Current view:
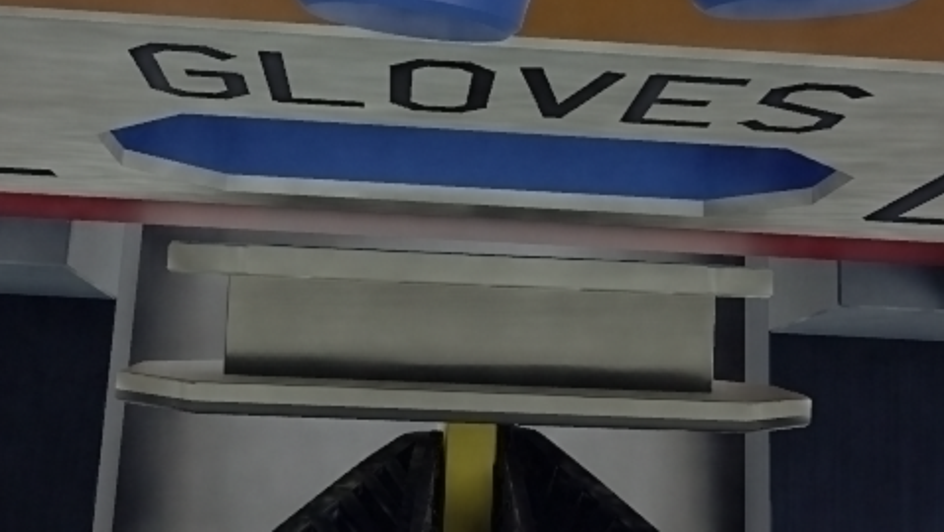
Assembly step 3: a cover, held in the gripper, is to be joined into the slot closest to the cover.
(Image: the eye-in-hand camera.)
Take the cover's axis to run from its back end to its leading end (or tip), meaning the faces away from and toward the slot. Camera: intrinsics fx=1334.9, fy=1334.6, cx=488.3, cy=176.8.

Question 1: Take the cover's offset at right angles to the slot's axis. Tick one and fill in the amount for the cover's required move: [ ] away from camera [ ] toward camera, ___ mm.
Toward camera, 9.9 mm
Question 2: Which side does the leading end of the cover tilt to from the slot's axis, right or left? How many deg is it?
0°
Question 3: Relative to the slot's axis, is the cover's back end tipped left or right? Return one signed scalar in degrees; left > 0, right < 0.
0
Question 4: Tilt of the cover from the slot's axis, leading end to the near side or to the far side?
near side
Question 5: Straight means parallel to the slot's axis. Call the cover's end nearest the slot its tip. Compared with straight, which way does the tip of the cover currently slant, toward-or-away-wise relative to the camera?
Toward the camera
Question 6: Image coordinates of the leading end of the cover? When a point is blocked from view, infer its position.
[472, 255]
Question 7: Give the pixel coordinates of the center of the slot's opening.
[475, 170]
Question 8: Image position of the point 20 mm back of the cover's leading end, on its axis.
[461, 490]
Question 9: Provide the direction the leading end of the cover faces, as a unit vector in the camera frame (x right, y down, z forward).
[0.04, -1.00, 0.07]
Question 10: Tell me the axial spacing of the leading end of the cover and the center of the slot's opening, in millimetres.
5.2 mm
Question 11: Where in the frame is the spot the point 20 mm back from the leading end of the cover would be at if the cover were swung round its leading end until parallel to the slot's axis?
[462, 493]
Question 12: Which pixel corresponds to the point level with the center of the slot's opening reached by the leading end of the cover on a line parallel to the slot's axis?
[474, 196]
